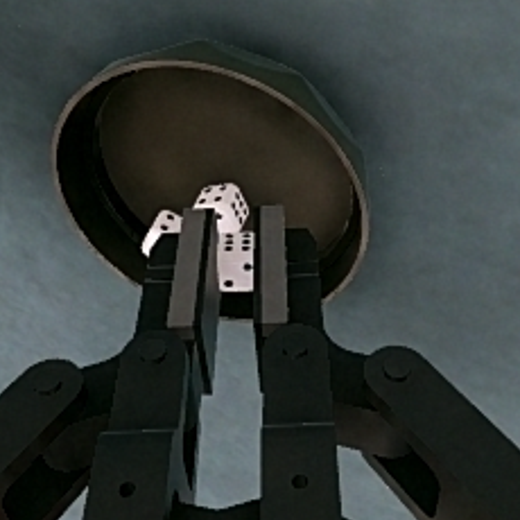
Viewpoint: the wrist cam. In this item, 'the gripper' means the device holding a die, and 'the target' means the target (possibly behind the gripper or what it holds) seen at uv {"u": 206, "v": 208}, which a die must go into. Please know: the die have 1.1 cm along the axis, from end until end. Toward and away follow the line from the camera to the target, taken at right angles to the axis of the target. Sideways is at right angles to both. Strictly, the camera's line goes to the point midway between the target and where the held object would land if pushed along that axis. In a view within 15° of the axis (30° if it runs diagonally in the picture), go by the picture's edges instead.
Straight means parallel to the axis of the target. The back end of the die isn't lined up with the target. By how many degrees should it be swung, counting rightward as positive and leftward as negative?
-11°
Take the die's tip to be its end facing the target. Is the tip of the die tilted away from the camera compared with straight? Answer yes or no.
yes
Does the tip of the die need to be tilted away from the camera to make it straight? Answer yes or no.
no
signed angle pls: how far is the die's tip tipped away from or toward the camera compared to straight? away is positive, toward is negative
+13°
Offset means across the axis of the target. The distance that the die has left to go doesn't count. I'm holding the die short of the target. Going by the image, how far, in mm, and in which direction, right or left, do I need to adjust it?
11.6 mm, left
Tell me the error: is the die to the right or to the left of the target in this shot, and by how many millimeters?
To the right, 11.6 millimeters
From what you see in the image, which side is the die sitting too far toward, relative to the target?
The right
